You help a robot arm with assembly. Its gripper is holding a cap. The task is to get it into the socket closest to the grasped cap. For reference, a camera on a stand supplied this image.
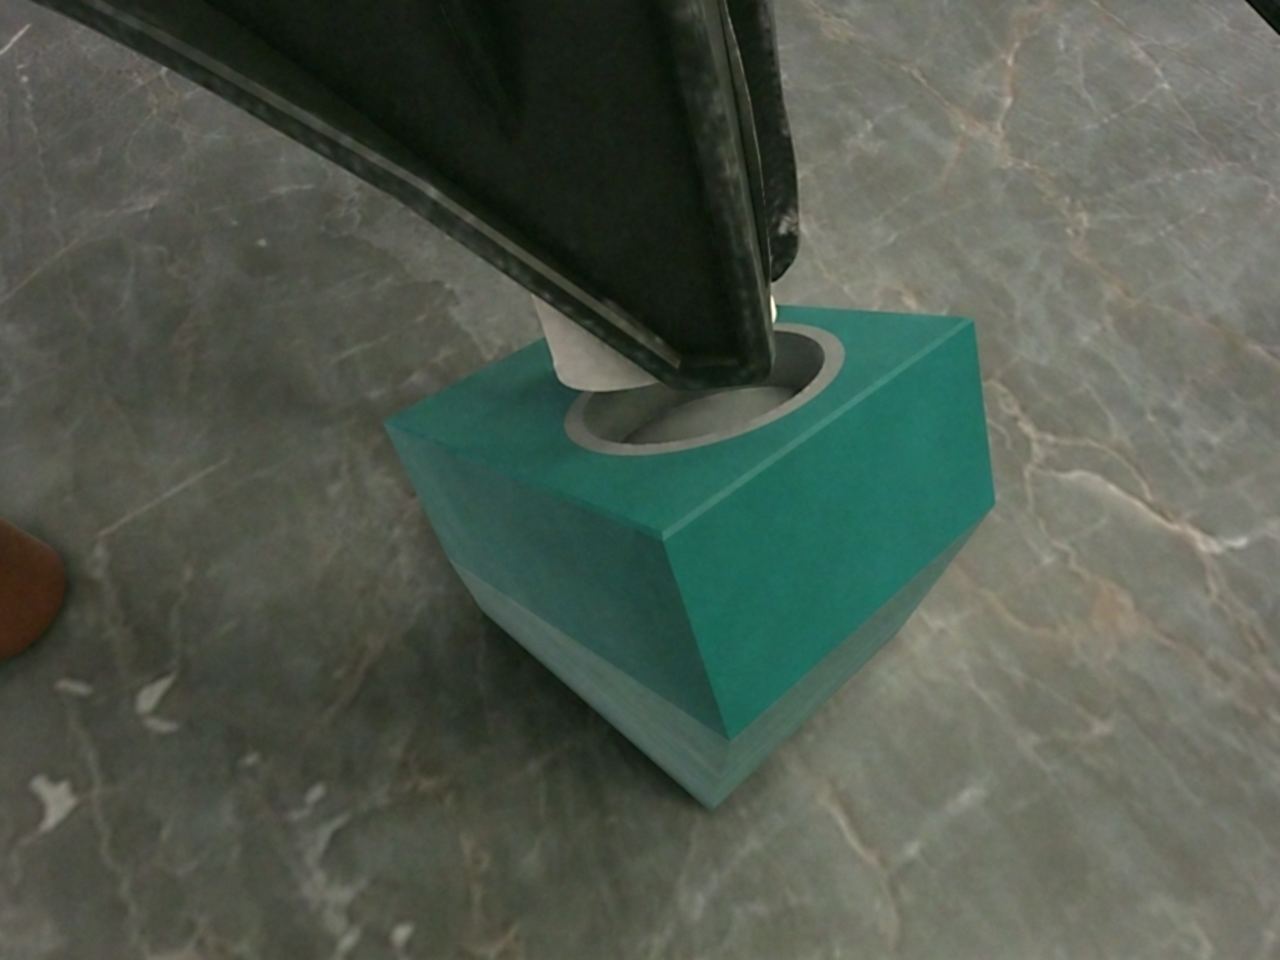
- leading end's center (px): [665, 341]
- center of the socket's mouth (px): [700, 382]
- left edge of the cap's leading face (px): [558, 373]
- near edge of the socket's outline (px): [716, 432]
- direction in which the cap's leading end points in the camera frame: [0.28, 0.86, 0.44]
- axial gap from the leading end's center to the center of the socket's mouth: 5.7 mm

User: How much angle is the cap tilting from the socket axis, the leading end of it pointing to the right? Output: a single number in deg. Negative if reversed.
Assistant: 0

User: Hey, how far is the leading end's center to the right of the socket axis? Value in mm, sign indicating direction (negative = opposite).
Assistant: -3.0

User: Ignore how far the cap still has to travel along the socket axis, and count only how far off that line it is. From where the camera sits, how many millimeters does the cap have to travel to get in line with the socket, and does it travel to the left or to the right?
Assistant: 3.0 mm, to the right

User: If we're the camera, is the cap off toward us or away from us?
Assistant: away from us

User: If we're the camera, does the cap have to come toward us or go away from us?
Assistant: toward us

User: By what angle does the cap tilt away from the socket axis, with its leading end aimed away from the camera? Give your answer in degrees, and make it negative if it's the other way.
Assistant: -1

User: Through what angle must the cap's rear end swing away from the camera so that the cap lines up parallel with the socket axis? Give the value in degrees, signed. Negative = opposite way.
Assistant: -1
